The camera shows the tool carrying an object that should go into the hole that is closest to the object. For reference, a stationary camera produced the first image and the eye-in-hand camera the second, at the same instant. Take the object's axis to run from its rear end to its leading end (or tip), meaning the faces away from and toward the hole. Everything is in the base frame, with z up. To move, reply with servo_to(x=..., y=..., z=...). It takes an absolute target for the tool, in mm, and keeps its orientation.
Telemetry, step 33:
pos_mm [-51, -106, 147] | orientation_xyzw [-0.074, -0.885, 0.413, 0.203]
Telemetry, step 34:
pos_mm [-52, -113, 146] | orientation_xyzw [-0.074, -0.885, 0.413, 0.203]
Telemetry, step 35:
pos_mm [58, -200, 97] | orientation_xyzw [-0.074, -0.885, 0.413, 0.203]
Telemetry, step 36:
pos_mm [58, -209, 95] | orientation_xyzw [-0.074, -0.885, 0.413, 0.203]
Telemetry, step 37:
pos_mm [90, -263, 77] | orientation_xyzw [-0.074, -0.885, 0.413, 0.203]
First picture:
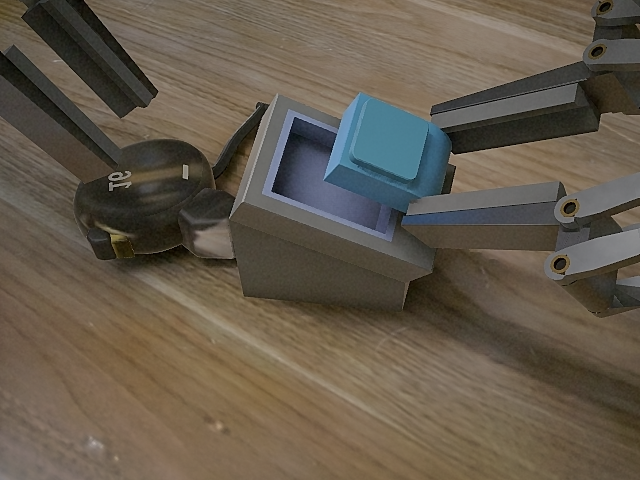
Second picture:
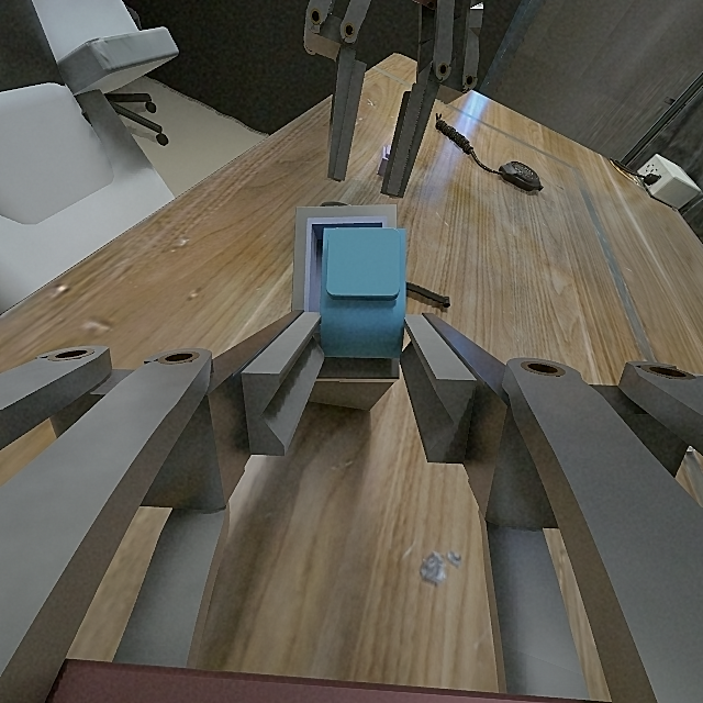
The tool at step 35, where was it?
[58, -200, 97]
